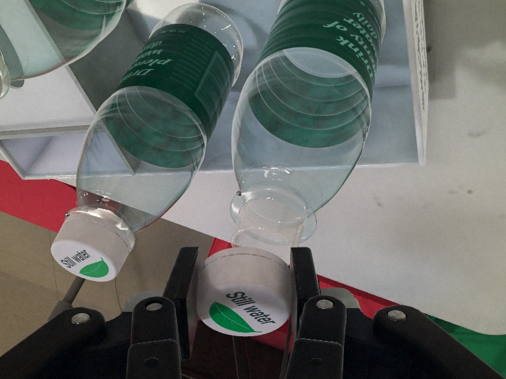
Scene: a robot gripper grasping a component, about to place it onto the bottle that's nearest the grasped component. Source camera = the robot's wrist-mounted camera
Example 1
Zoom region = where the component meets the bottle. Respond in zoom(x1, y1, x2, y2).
zoom(170, 180, 340, 350)
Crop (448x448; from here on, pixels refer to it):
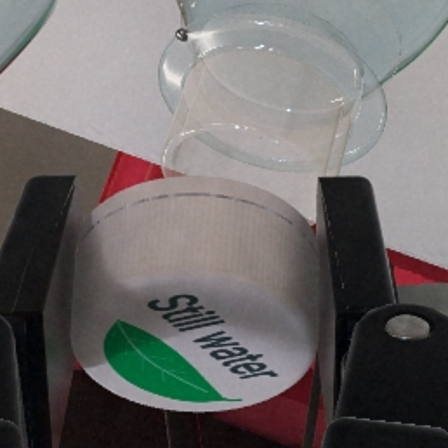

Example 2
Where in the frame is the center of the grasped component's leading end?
[197, 252]

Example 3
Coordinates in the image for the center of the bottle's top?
[245, 182]

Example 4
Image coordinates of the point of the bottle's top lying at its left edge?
[158, 155]

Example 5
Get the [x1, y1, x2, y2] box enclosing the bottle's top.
[158, 124, 333, 235]

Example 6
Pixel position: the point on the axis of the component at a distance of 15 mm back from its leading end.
[194, 348]

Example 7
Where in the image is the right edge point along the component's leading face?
[315, 267]

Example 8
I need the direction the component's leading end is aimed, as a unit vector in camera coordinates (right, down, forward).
[0.02, -0.69, 0.72]

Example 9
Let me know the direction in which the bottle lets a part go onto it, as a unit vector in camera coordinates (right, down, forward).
[0.25, -0.72, 0.65]

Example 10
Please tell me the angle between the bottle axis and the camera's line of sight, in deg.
56°

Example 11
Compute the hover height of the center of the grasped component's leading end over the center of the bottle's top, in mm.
13 mm

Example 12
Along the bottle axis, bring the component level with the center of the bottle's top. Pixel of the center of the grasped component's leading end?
[221, 176]

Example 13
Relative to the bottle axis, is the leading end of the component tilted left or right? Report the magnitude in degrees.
left, 13°

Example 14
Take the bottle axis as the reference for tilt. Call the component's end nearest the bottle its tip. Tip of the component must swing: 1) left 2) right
2

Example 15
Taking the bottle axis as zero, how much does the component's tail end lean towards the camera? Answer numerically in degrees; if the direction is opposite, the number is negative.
7

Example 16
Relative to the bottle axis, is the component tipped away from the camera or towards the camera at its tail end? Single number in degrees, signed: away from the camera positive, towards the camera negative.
-7

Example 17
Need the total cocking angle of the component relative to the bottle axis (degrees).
14°
